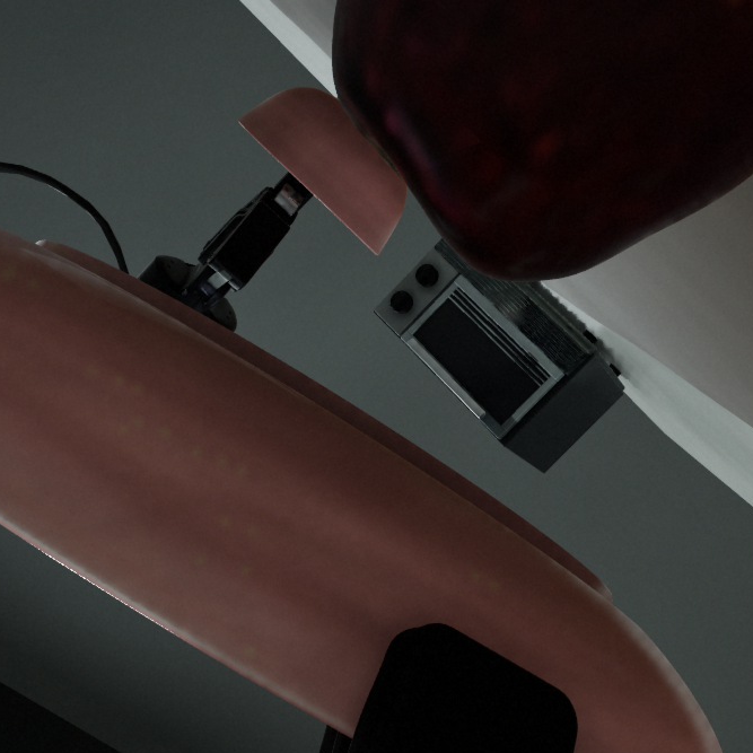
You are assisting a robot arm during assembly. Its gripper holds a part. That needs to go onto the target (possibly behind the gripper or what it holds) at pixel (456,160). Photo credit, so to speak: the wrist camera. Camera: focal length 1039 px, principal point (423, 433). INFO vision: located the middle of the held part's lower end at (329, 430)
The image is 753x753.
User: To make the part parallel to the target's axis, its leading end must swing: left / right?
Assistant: right

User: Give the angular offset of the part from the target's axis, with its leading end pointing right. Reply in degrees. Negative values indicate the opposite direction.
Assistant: -11

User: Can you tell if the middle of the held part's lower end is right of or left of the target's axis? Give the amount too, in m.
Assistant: 0.0165 m right

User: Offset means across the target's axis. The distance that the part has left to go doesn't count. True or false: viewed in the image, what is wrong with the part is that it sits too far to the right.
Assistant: True

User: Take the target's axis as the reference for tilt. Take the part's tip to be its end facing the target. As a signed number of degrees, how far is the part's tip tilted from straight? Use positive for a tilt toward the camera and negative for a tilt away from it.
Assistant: -15°

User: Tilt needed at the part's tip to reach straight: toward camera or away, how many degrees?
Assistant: Toward, 15°

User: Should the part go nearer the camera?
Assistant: Yes

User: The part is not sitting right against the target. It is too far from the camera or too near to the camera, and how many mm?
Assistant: Too far from the camera, by 18.2 mm.
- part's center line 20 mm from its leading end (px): (272, 520)
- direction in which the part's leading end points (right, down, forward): [0.52, -0.84, 0.12]
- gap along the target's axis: 0.0508 m
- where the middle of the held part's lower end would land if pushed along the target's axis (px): (517, 234)
